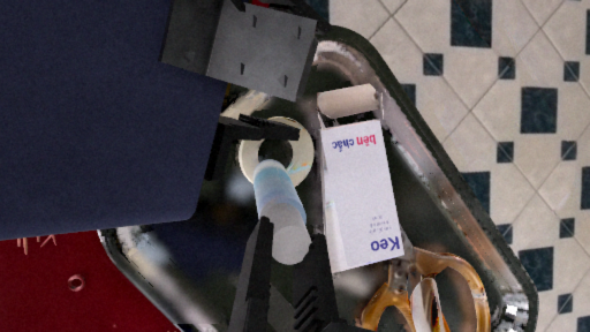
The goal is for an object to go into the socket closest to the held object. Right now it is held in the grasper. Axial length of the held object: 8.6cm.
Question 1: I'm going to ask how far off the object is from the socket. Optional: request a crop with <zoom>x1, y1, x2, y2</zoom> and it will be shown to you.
<zoom>190, 120, 330, 260</zoom>
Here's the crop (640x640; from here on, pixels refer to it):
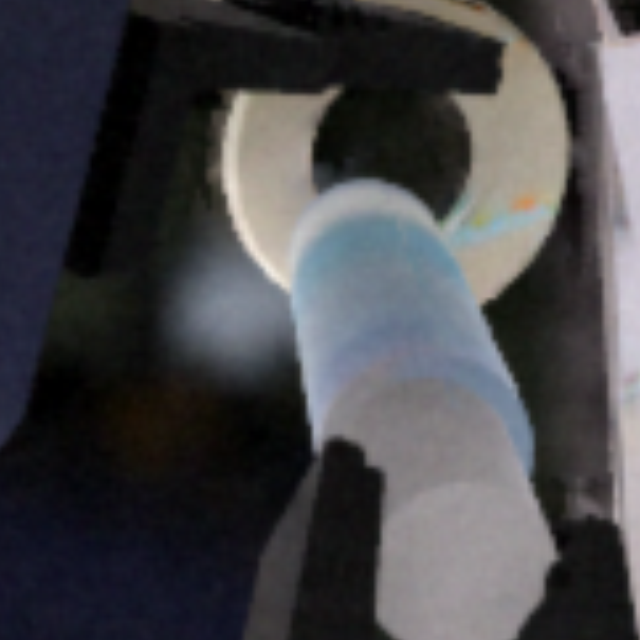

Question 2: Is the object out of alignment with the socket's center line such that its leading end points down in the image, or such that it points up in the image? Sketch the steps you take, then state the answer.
Leading end at [366, 255]
50 mm back along its center line: [410, 402]
If it were straight, that would be at [454, 293]
The difference has a component of 109.4 px down in the image
At about 9.4 px/mm, that's 109.4 / 9.4 = 11.6 mm
Its rear end leans asin(11.6 / 50) = 13° that way, so its leading end points up in the image
Answer: Up

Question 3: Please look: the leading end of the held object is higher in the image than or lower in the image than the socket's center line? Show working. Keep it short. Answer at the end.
Leading end at [366, 255], socket at [406, 158]
Gap along the axis ≈ 6.6 mm
Pushed straight in, it lands at [357, 251]
Its miss has a component of 92.9 px down in the image
Scale that way ≈ 7.12 px/mm
Offset = 92.9 / 7.12 = 13.0 mm
Answer: Lower

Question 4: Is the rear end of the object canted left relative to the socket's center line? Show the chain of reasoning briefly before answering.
Leading end at [366, 255]
50 mm back along its center line: [410, 402]
If it were straight, that would be at [454, 293]
The difference has a component of 40.6 px left
At about 9.31 px/mm, that's 40.6 / 9.31 = 4.4 mm
Its rear end leans asin(4.4 / 50) = 5° that way, so its leading end points right
Answer: Yes

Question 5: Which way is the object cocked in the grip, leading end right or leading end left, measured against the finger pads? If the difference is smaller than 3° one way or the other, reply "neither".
neither

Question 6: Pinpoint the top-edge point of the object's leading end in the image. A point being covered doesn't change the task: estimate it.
[367, 179]

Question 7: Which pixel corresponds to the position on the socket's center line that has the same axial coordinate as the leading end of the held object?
[416, 159]
